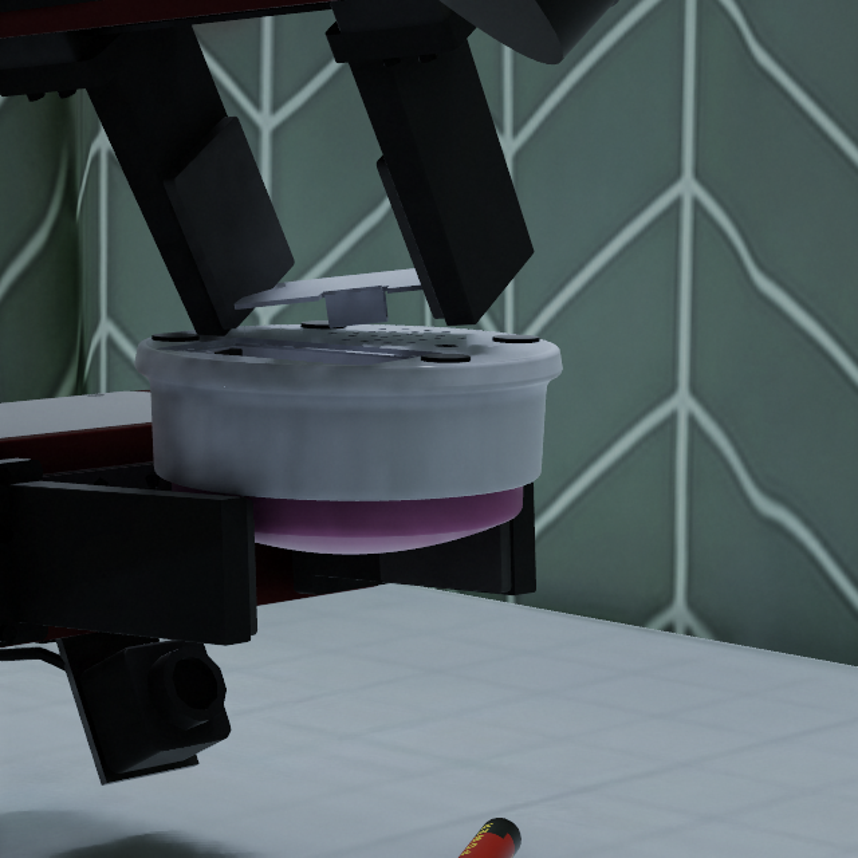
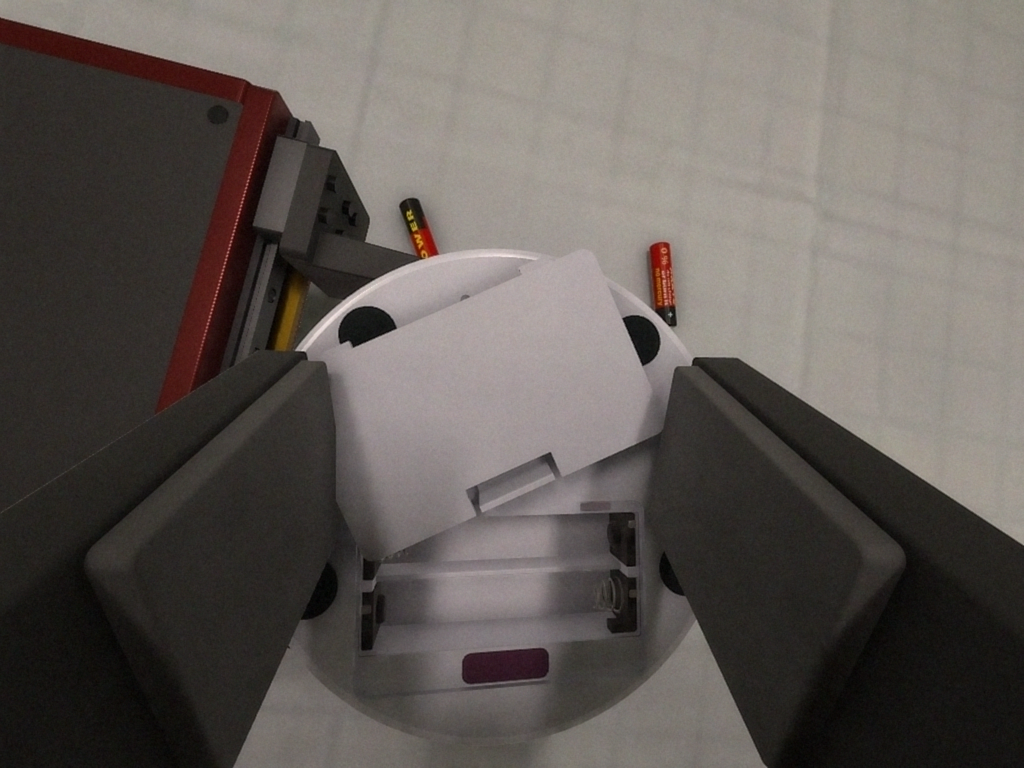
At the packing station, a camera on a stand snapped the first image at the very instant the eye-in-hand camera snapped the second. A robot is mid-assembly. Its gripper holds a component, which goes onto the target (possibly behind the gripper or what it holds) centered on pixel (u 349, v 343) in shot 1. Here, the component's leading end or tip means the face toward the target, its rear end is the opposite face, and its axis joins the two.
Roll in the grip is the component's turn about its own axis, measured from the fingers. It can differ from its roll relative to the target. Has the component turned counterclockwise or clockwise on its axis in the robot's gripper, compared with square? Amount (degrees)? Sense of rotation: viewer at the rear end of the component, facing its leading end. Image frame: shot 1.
counterclockwise, 25°
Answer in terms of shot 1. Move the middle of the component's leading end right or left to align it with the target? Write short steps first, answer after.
Leading end at (359, 324), target at (349, 343)
Gap along the axis ≈ 3.6 mm
Pushed straight on, it lands at (358, 342)
Its miss has a component of 9.0 px right
Scale that way ≈ 4.9 px/mm
Offset = 9.0 / 4.9 = 1.8 mm
So: left
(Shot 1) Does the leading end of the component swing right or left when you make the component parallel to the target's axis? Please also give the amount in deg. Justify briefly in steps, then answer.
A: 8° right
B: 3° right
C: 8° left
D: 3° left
Leading end at (359, 324)
10 mm back along its center line: (352, 276)
If it were straight, that would be at (359, 276)
The difference has a component of 7.1 px left
At about 4.9 px/mm, that's 7.1 / 4.9 = 1.4 mm
Its rear end leans asin(1.4 / 10) = 8° that way, so its leading end points right
So: C
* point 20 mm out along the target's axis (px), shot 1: (351, 245)
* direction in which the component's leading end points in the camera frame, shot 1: [0.12, 0.98, 0.16]
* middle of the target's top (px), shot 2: (507, 487)
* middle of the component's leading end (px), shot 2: (509, 468)
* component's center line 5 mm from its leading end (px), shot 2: (510, 475)
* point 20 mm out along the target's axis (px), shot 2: (530, 511)
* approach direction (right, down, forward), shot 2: [-0.15, 0.07, 0.99]
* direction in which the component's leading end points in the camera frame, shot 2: [-0.05, -0.03, 1.00]
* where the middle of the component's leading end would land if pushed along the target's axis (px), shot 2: (506, 466)
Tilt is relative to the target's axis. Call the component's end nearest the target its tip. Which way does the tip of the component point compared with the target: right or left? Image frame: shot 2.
Right
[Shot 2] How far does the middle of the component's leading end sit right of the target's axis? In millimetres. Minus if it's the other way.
-0.2
